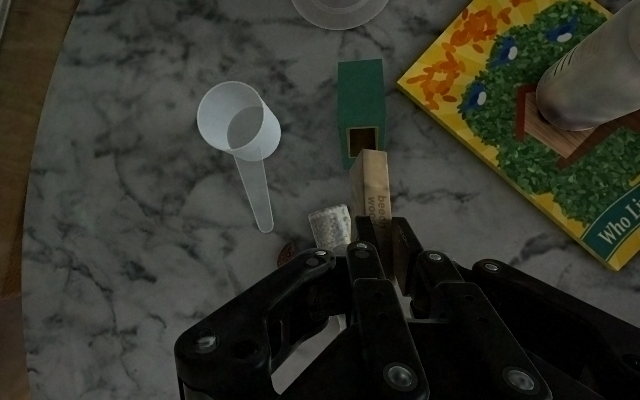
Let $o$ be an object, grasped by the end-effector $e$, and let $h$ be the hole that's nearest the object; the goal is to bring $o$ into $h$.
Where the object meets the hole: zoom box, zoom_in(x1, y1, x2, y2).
zoom_in(280, 90, 430, 240)
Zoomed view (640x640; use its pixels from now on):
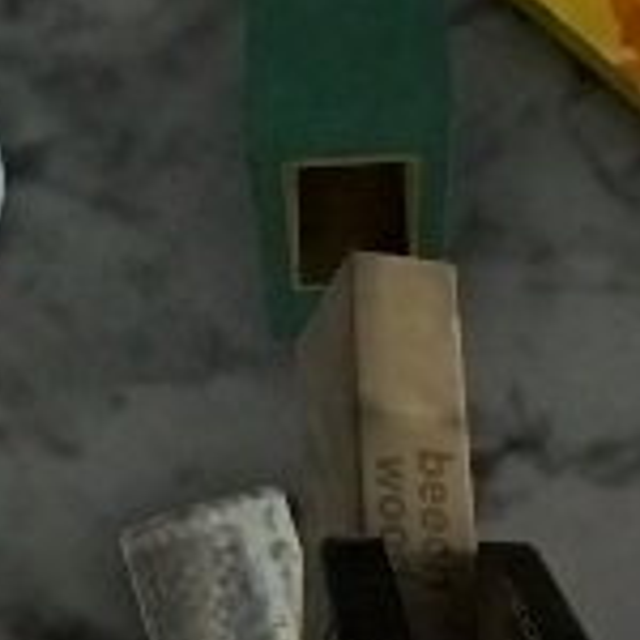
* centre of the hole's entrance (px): (352, 227)
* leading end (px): (371, 302)
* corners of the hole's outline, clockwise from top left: (288, 168), (413, 160), (410, 280), (298, 285)
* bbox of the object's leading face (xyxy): [295, 246, 456, 352]
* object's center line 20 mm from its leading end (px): (377, 434)
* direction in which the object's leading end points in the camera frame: [0.02, -0.91, 0.42]
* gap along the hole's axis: 16 mm
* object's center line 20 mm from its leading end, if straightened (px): (376, 429)
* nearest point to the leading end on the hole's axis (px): (355, 320)
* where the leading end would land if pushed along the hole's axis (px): (367, 208)
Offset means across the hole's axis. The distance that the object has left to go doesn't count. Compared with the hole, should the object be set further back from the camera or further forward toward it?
Further back
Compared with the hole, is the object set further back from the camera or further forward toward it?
Further forward
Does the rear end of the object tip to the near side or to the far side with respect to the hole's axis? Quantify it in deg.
4 degrees to the far side
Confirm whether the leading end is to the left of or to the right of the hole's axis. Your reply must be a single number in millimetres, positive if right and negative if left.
+2
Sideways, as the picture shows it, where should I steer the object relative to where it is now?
Further left
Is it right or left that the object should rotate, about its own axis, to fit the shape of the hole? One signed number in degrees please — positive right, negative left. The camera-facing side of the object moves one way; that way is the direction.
-19
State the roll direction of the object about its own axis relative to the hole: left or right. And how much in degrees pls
19 degrees right
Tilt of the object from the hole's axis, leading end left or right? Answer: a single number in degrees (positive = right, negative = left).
0
